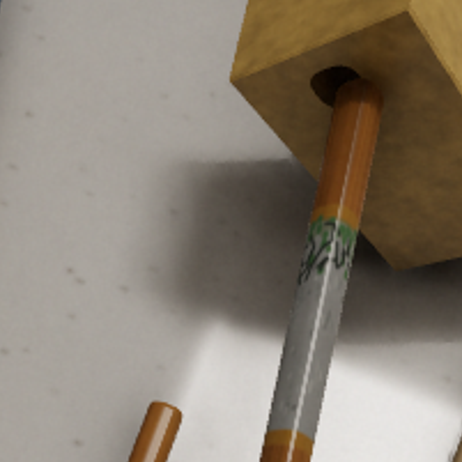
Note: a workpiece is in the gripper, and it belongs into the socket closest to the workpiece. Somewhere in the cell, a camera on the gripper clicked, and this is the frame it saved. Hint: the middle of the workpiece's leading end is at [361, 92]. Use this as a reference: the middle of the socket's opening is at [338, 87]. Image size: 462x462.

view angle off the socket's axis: 51 degrees
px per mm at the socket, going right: 6.6
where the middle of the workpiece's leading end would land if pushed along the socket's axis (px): [362, 89]
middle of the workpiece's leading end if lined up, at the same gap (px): [338, 90]
